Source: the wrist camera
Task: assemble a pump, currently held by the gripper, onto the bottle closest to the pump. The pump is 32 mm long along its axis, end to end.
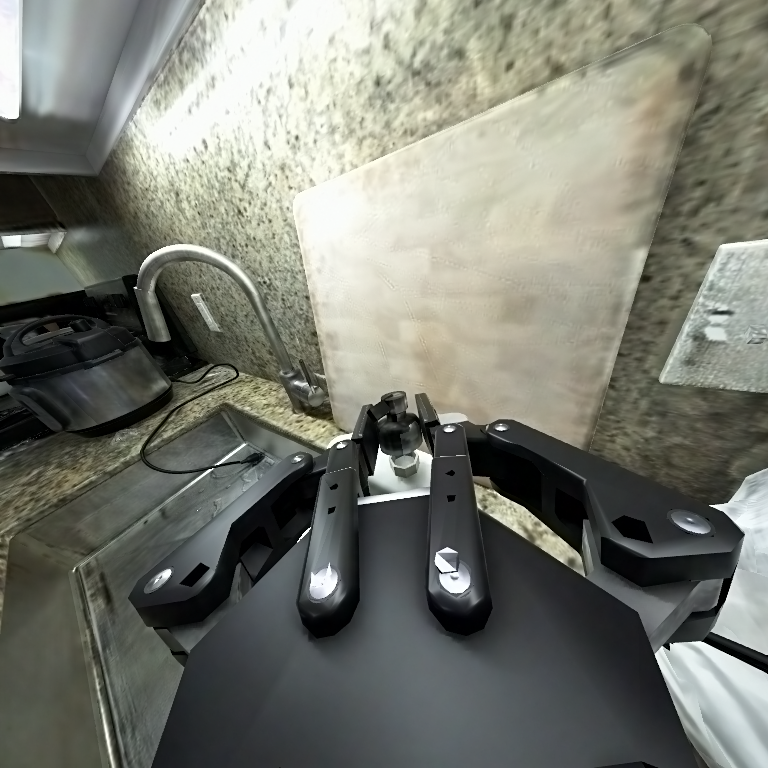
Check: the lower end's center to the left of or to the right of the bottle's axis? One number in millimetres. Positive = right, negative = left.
0.3
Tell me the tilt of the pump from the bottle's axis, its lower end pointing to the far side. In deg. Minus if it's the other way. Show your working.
Lower end at (401, 444)
30 mm back along its center line: (393, 395)
If it were straight, that would be at (393, 403)
The difference has a component of 8.8 px to the far side
At about 1.08 px/mm, that's 8.8 / 1.08 = 8.1 mm
Its rear end leans asin(8.1 / 30) = 16° that way, so its lower end points to the near side
So: -16
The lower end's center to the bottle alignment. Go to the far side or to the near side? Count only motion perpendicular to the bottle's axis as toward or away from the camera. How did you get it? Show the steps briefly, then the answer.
Lower end at (401, 444), bottle at (403, 456)
Gap along the axis ≈ 20.5 mm
Pushed straight on, it lands at (406, 467)
Its miss has a component of 11.1 px to the near side
Scale that way ≈ 1.25 px/mm
Offset = 11.1 / 1.25 = 8.9 mm
So: far side
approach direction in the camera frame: [0.17, 0.84, 0.52]
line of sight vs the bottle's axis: 42°
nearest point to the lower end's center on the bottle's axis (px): (399, 433)
